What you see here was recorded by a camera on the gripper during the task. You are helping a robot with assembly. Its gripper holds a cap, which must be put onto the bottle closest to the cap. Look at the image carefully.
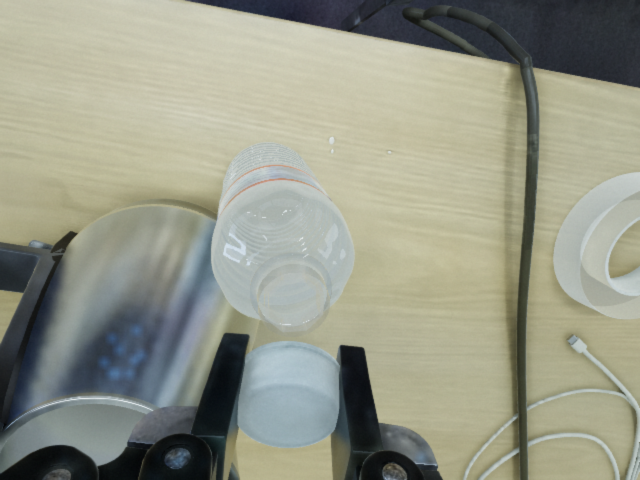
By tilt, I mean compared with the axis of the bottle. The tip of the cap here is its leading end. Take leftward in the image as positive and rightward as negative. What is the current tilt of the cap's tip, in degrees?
-10°
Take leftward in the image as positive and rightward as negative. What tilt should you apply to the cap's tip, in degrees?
10°
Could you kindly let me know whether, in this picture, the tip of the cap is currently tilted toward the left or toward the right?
The tip is tilted toward the right.
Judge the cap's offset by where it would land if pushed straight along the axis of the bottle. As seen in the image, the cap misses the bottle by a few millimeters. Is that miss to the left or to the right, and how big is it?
To the left, 5.4 mm
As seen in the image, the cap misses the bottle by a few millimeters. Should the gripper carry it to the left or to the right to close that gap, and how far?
To the right, 5.4 mm
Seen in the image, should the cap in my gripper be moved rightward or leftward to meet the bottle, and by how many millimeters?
Rightward, 5.4 mm
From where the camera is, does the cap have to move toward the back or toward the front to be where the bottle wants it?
front
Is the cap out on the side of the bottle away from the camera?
Yes
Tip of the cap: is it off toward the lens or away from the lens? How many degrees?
Toward the lens, 11°
